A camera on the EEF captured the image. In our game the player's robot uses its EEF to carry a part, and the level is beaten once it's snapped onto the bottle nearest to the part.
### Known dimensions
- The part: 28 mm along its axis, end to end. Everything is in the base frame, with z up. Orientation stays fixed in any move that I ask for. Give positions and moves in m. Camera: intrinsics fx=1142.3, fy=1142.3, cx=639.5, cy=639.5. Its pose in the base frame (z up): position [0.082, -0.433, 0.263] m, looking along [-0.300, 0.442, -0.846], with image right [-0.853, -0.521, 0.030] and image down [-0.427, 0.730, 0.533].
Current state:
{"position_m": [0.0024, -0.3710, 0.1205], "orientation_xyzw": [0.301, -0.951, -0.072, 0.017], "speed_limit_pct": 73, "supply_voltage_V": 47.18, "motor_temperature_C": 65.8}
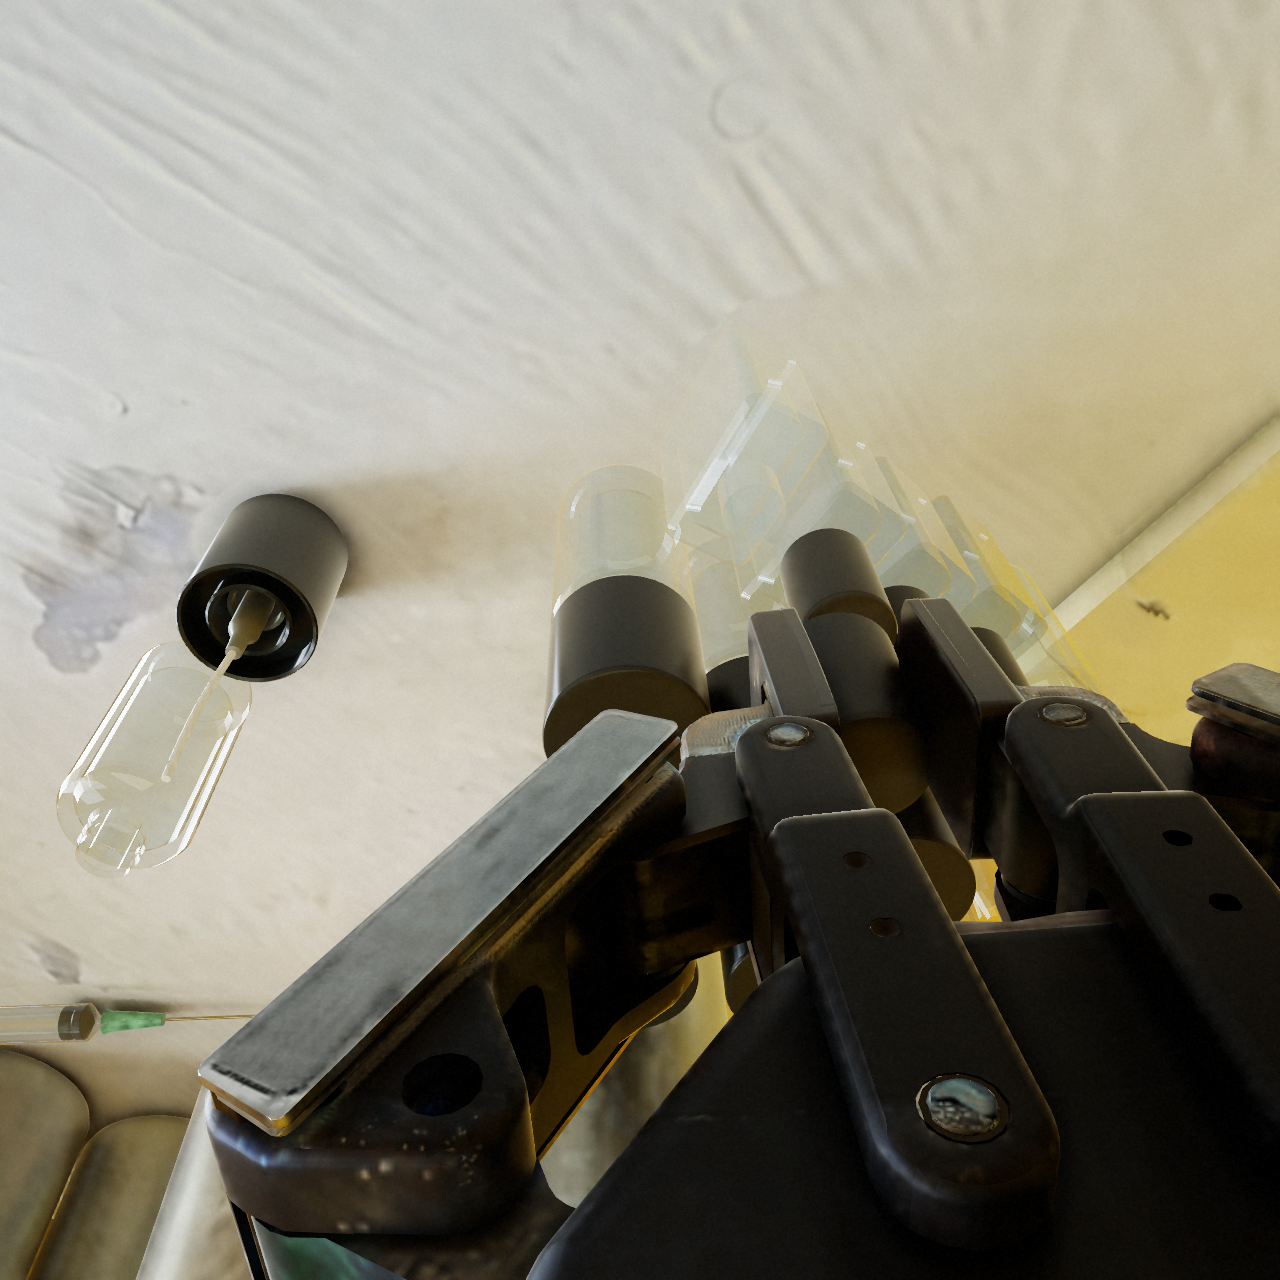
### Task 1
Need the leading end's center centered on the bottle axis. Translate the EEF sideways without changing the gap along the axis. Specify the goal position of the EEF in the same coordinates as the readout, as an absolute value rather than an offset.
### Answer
[0.0102, -0.3697, 0.1205]
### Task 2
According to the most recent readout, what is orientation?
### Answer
[0.301, -0.951, -0.072, 0.017]
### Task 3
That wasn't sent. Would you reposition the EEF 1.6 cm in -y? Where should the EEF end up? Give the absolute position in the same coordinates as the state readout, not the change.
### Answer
[0.0024, -0.3870, 0.1205]
